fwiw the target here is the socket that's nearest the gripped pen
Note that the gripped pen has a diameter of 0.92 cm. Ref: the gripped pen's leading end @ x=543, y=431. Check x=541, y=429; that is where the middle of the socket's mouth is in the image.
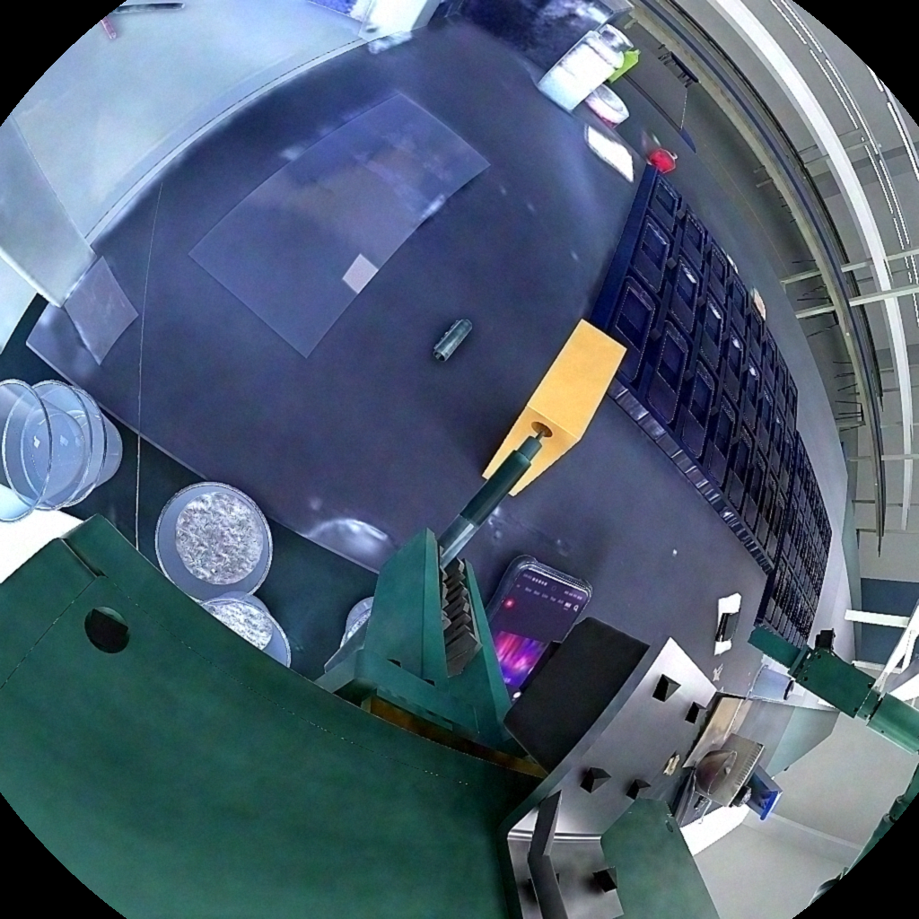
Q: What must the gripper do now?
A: Tilt the gripped pen's tail end 7 deg to the right and 7 deg nearer to the camera, pivoting on its leading end. Shift the gripped pen 1.0 mm to the left and 9.7 mm further from the camera. Then guide it straight in.

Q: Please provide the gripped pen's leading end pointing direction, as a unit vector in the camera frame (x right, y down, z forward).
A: [0.65, -0.74, 0.16]

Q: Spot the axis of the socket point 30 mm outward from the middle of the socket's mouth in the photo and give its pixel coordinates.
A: x=505, y=488

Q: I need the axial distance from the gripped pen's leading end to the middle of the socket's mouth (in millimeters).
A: 5.1

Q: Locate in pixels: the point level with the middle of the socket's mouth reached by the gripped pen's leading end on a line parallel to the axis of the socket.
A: x=549, y=421

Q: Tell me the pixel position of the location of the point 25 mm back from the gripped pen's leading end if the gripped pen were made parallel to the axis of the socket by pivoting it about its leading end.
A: x=511, y=483
